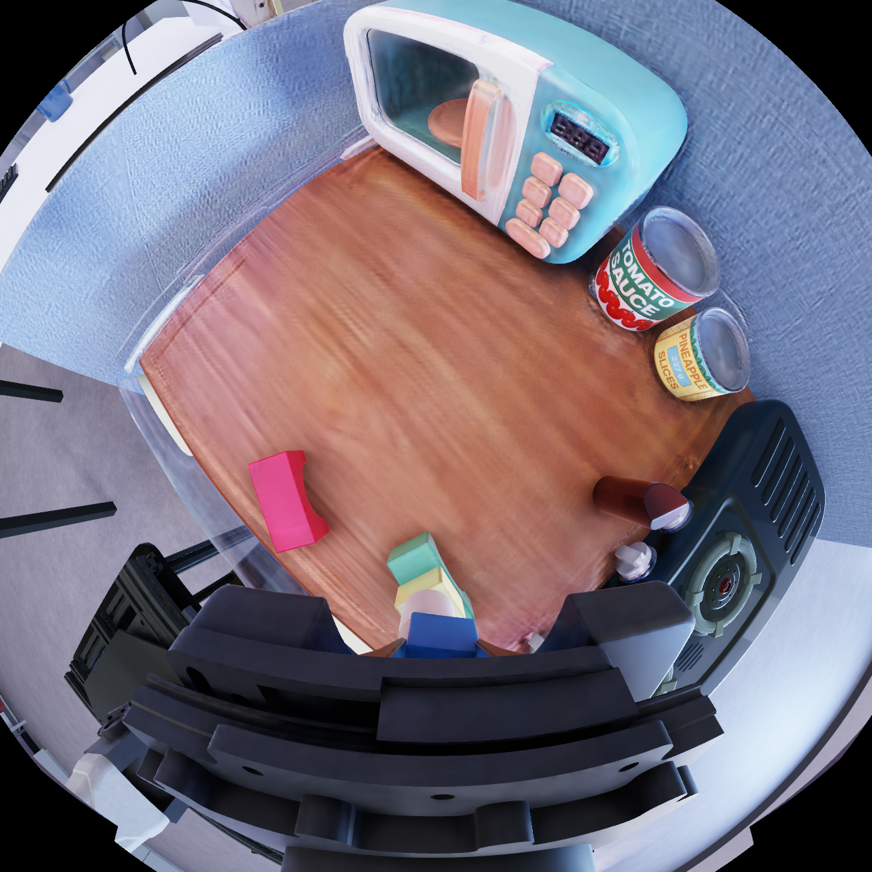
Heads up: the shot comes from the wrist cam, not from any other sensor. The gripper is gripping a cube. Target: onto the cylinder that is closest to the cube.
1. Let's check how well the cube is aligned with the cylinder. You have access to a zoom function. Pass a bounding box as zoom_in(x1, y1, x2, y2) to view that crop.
zoom_in(390, 550, 530, 690)
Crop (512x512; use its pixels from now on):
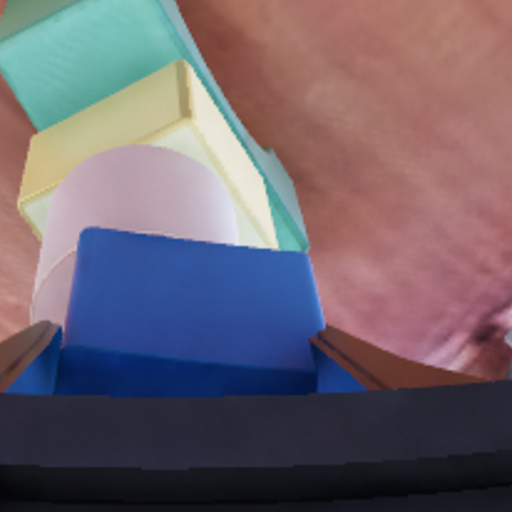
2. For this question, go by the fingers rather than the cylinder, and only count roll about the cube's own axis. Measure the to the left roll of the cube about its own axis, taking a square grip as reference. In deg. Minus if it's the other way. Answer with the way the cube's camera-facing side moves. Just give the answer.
-9
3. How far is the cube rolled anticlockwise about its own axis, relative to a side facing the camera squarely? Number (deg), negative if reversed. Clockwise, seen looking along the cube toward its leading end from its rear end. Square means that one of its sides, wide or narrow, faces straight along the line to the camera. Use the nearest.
-10
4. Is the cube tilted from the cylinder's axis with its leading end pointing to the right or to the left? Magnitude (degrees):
1° right
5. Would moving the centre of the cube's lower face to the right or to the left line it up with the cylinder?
left
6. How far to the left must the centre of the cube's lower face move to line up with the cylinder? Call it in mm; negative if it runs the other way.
5.0
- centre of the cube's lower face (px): (179, 333)
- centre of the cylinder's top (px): (139, 325)
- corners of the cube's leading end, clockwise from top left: (80, 223), (312, 251), (270, 431), (51, 405)
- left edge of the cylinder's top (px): (29, 324)
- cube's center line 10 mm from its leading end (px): (180, 375)
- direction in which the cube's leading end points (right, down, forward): [-0.01, 0.02, 1.00]
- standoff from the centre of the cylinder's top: 3.0 mm
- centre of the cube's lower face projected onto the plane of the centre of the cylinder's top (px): (178, 322)
